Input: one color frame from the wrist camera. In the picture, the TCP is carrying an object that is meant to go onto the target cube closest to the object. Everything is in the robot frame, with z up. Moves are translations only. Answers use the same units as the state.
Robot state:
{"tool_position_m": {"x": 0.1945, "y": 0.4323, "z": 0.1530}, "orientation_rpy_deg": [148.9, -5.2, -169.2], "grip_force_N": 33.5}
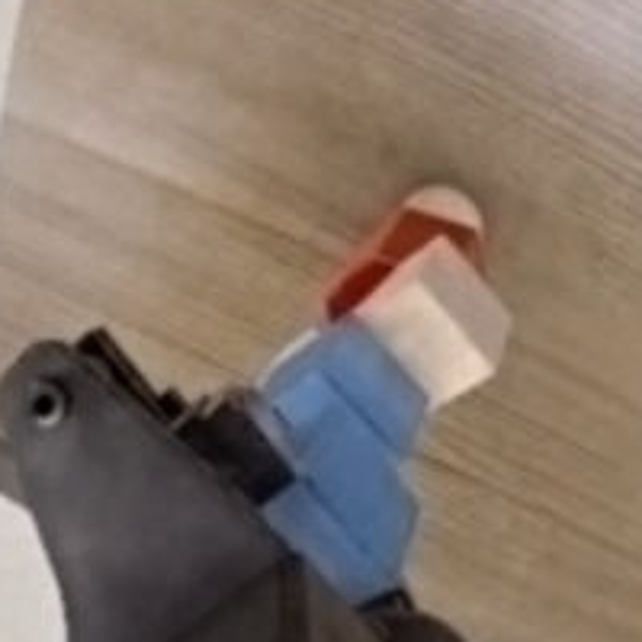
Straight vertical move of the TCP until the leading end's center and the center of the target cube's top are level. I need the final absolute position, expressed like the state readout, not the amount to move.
{"x": 0.1945, "y": 0.4323, "z": 0.1369}
